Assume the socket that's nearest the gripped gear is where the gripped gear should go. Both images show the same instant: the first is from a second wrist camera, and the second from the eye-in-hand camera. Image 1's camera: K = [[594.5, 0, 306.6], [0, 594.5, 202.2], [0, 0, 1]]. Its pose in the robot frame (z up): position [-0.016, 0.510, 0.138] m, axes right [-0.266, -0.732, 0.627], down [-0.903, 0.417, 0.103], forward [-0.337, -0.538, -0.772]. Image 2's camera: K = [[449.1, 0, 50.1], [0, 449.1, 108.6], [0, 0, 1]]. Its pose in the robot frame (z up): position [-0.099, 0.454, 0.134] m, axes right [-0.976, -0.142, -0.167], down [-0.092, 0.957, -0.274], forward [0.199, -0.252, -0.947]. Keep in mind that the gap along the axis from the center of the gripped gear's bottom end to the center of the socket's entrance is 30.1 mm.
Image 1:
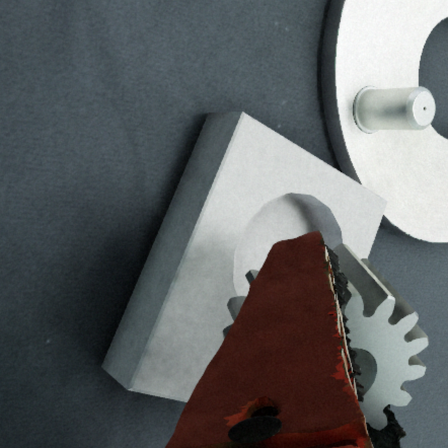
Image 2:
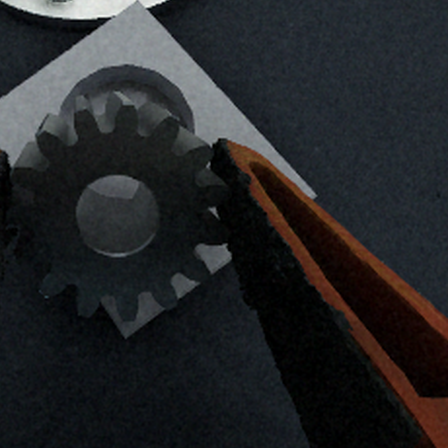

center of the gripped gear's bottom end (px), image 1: [304, 314]
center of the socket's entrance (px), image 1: [292, 261]
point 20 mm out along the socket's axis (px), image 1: [334, 274]
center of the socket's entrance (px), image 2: [123, 128]
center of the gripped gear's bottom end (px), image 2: [107, 178]
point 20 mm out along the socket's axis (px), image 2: [122, 111]
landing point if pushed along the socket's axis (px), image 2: [111, 191]
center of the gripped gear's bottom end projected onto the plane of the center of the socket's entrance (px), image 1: [240, 288]
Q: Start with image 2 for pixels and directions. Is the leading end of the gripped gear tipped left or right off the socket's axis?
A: left
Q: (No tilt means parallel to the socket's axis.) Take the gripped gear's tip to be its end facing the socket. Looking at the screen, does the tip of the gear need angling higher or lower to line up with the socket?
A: Lower
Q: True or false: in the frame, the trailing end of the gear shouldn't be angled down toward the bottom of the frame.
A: True
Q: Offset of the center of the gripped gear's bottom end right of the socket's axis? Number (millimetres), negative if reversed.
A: -4.4
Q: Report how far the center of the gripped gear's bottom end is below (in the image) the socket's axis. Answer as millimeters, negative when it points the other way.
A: 19.4
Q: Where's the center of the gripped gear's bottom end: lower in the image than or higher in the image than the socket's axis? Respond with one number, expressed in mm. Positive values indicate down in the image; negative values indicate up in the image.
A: 19.4
